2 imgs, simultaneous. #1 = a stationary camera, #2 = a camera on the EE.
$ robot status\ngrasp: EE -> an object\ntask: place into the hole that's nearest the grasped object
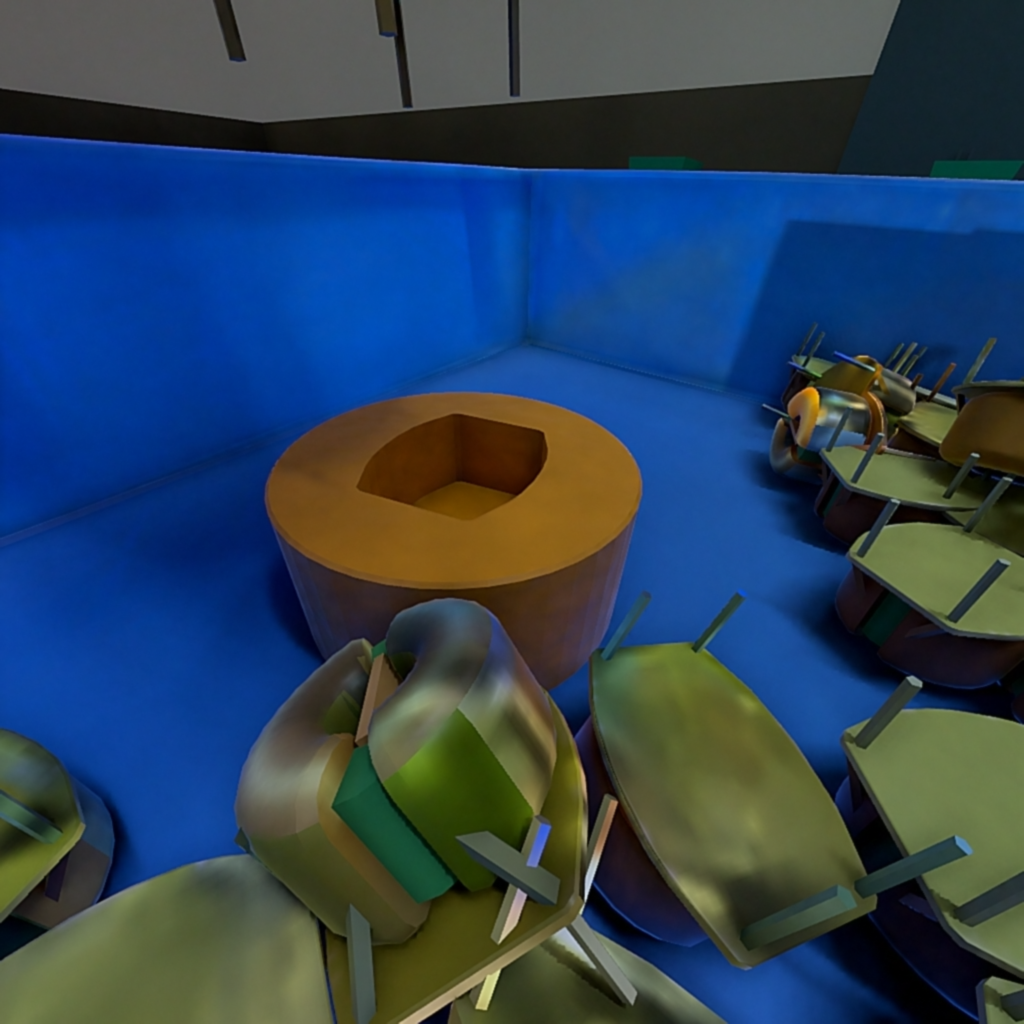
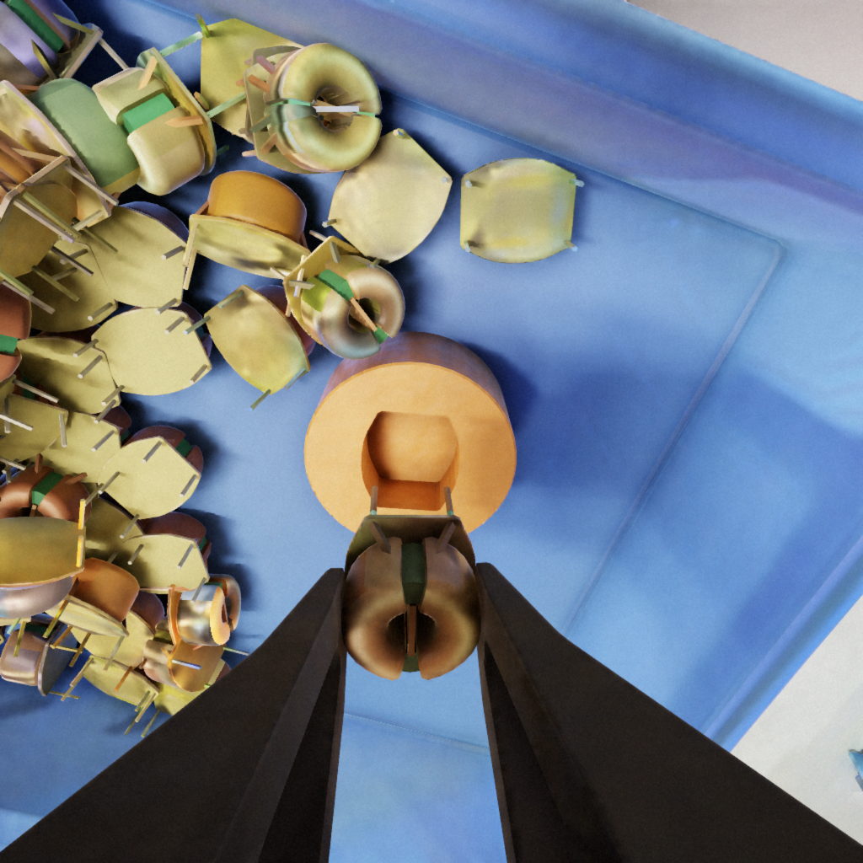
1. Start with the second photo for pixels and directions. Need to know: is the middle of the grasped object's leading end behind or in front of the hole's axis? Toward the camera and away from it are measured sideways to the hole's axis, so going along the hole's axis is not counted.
In front
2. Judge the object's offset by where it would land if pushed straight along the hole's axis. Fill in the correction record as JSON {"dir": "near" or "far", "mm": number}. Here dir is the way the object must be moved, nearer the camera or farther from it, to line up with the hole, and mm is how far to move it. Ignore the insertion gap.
{"dir": "far", "mm": 7.8}
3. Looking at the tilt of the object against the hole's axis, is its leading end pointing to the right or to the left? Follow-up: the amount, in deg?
3° left
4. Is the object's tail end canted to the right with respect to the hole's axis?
Yes
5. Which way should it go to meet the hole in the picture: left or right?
Left
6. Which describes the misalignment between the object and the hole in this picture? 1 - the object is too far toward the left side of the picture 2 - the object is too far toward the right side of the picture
2
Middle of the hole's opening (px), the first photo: (460,456)
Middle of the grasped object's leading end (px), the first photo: (400,81)
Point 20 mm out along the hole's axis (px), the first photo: (456,345)
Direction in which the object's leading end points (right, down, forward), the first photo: [0.02, 0.81, 0.58]
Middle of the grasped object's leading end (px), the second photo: (409,540)
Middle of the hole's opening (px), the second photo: (410,463)
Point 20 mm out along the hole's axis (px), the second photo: (407,498)
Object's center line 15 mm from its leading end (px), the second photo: (410,585)
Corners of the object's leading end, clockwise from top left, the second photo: (371,485), (449,485), (442,590), (371,590)
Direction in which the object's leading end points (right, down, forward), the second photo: [-0.05, -0.44, 0.90]
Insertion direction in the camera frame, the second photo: [0.00, -0.45, 0.89]
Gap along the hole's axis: 49.0 mm
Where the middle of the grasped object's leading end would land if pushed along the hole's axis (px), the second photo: (415,441)
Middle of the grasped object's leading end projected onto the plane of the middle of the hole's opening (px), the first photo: (434,475)
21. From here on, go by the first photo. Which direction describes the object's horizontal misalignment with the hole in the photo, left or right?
Left
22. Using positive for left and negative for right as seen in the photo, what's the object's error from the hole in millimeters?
+4.9 mm
